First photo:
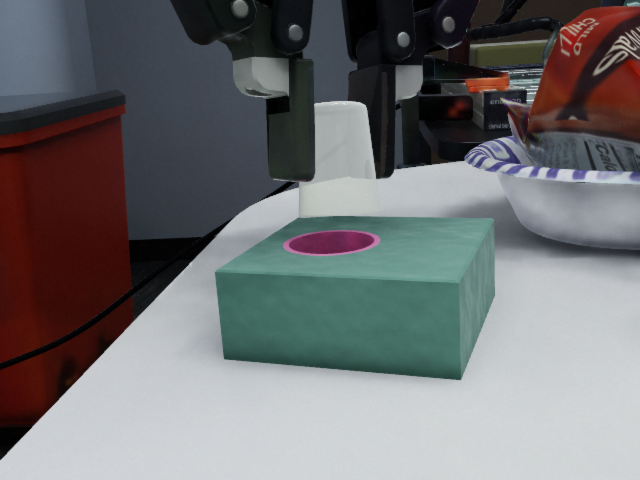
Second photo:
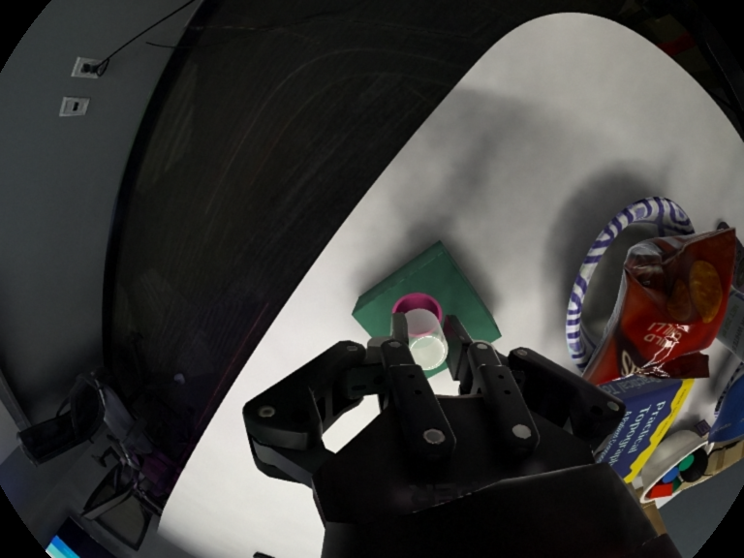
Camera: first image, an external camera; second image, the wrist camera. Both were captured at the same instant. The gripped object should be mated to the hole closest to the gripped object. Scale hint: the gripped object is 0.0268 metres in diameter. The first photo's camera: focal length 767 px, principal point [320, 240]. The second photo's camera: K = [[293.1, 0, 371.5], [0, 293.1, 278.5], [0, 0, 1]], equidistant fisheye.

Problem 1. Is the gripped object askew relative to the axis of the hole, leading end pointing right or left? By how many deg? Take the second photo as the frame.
8° left

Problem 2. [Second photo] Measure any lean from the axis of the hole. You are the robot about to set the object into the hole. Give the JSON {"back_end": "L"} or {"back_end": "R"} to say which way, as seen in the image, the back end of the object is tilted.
{"back_end": "R"}

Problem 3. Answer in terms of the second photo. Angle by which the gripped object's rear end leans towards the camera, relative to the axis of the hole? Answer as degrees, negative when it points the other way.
11

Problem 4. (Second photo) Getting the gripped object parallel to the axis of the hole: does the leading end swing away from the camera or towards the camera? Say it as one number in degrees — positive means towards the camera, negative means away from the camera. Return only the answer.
11

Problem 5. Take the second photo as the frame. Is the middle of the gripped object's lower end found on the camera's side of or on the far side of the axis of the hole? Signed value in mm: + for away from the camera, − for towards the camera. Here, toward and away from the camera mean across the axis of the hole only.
4

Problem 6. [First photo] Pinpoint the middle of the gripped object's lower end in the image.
[339, 215]

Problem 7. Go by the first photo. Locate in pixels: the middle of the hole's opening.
[331, 242]

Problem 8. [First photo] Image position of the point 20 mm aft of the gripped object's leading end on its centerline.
[336, 154]

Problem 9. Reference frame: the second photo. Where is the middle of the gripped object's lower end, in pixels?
[418, 329]

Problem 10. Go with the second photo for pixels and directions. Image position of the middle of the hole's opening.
[417, 315]

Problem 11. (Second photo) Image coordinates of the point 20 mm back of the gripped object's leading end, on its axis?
[423, 341]

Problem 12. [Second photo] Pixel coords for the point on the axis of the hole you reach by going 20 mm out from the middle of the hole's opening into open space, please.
[416, 332]

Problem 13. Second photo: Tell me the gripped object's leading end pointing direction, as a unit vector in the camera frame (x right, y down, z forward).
[0.02, -0.18, 0.98]

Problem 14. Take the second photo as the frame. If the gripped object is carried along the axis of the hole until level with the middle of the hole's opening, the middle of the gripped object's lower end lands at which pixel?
[418, 321]

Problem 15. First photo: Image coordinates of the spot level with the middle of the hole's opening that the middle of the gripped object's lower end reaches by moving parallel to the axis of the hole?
[341, 243]
